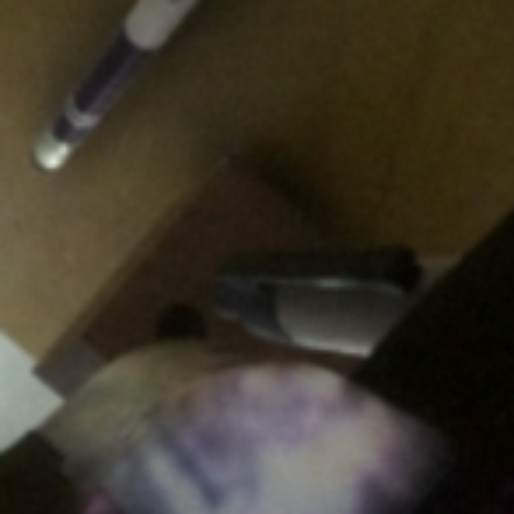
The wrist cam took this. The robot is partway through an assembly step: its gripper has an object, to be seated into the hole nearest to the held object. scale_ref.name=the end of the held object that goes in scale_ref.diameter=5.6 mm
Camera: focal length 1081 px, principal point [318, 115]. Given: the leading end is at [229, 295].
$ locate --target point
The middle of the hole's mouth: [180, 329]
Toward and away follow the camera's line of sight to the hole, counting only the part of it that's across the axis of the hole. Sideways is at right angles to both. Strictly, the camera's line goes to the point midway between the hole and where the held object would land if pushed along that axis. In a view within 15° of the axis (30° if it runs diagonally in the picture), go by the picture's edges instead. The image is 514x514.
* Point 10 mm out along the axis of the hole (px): [204, 316]
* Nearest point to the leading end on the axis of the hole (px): [273, 278]
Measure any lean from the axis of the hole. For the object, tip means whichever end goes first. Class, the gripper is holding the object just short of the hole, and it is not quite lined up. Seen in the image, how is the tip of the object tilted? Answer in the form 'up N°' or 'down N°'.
up 13°
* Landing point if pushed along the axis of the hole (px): [141, 345]
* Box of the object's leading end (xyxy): [208, 273, 248, 317]
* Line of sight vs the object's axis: 23°
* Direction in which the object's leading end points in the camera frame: [-0.46, 0.12, 0.88]
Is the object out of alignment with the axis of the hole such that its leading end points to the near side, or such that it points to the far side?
Far side
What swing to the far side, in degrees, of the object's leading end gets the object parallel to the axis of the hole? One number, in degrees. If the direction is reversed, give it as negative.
-7
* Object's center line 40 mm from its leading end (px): [392, 307]
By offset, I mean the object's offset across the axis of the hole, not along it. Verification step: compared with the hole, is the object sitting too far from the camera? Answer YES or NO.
NO
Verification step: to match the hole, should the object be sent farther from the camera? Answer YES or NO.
YES
